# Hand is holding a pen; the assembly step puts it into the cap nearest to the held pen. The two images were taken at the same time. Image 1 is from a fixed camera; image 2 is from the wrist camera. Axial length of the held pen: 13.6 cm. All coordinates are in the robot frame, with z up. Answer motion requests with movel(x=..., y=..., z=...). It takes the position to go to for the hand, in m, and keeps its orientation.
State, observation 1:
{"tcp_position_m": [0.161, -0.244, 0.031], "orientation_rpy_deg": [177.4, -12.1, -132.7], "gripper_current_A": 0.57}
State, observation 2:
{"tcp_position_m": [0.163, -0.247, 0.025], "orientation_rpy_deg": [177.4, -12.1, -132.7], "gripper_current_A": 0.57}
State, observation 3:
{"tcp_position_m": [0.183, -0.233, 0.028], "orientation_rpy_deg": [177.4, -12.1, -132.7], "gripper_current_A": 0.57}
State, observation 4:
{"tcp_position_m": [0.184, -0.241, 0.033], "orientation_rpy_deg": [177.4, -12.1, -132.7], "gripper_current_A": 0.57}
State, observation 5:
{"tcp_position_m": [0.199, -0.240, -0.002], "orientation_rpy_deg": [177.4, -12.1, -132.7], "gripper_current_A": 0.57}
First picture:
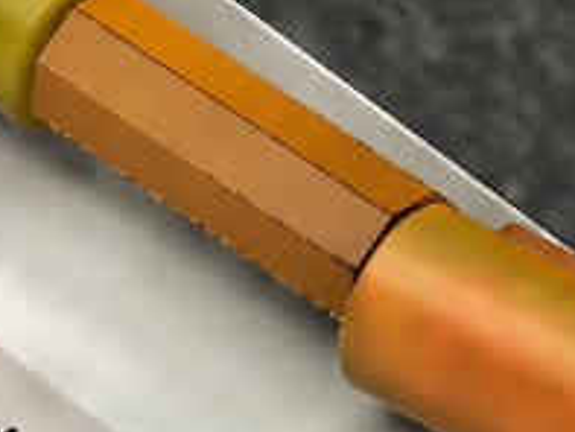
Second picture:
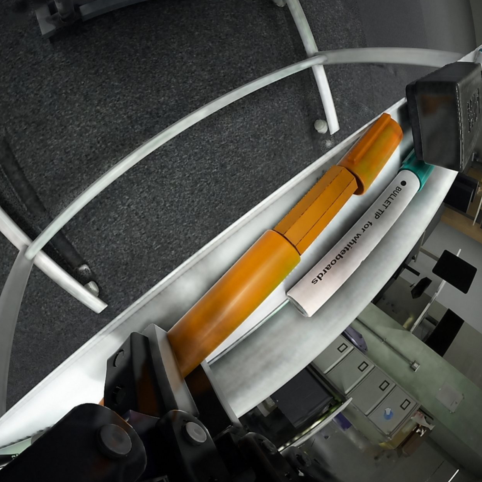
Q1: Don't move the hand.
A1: movel(x=0.199, y=-0.240, z=-0.002)
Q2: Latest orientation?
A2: [177.4, -12.1, -132.7]
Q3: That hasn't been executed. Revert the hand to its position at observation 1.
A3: movel(x=0.161, y=-0.244, z=0.031)
